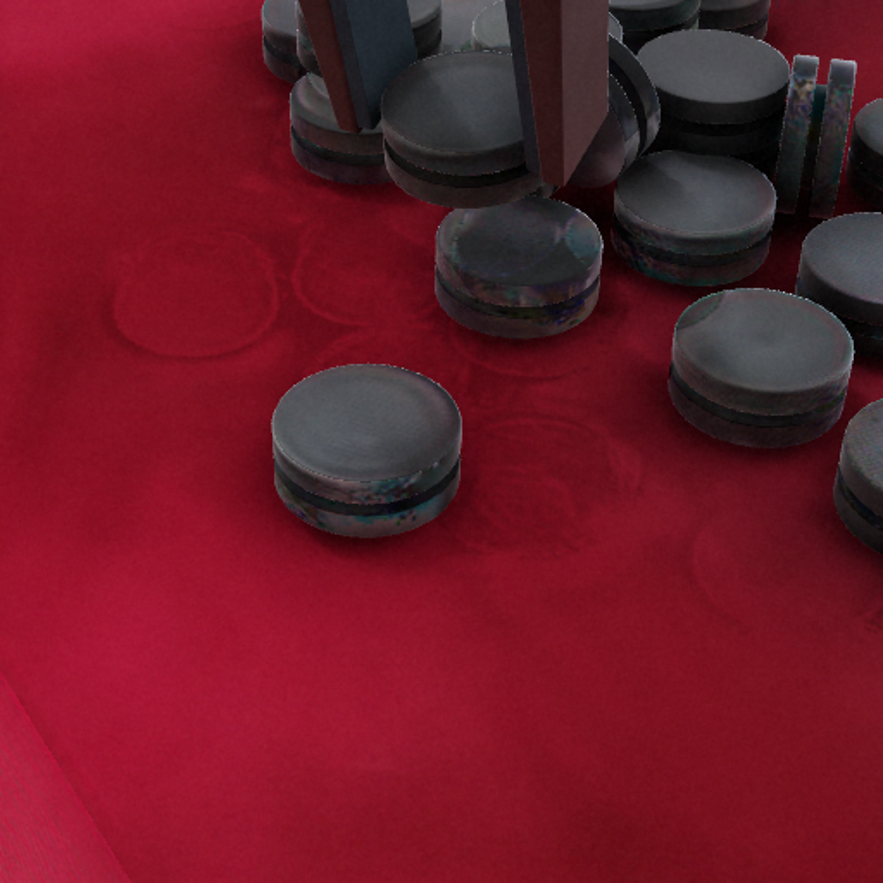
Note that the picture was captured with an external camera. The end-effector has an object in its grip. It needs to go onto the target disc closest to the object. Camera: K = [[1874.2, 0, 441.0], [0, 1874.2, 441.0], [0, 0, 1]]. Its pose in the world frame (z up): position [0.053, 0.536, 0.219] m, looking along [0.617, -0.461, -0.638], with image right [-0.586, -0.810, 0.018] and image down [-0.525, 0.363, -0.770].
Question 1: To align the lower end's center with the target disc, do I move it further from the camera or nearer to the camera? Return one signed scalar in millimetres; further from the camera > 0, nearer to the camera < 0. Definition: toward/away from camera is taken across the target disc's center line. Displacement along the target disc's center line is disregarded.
4

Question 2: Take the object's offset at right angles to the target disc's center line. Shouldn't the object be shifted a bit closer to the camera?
No

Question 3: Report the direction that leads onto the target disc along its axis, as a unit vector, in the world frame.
[0.00, 0.00, -1.00]

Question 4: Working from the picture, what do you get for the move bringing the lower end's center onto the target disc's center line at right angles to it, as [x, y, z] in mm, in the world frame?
[-3.2, -9.9, 0.0]

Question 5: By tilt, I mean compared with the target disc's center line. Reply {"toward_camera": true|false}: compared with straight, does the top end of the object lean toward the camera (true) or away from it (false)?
{"toward_camera": true}

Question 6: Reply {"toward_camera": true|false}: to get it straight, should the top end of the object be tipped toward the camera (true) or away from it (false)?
{"toward_camera": false}

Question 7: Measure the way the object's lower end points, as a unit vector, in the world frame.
[0.04, -0.11, -0.99]

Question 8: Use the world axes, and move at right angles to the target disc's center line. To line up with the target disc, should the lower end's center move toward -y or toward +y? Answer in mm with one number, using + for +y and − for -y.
-10

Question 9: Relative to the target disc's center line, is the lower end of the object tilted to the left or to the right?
Right

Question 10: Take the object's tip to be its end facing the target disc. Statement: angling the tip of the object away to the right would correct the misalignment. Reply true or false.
false

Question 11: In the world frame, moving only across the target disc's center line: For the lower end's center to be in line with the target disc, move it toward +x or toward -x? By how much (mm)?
-x, 3 mm

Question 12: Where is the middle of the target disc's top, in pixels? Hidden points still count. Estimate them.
(519, 237)

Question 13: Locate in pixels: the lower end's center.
(472, 155)

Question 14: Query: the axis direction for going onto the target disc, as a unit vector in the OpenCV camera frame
[-0.02, 0.77, 0.64]

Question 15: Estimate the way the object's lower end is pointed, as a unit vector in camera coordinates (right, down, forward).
[0.05, 0.71, 0.71]

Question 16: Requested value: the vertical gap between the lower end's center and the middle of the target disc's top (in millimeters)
20 mm

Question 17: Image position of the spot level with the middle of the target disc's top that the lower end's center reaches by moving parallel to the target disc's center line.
(469, 245)

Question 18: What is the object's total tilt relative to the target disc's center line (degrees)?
7°
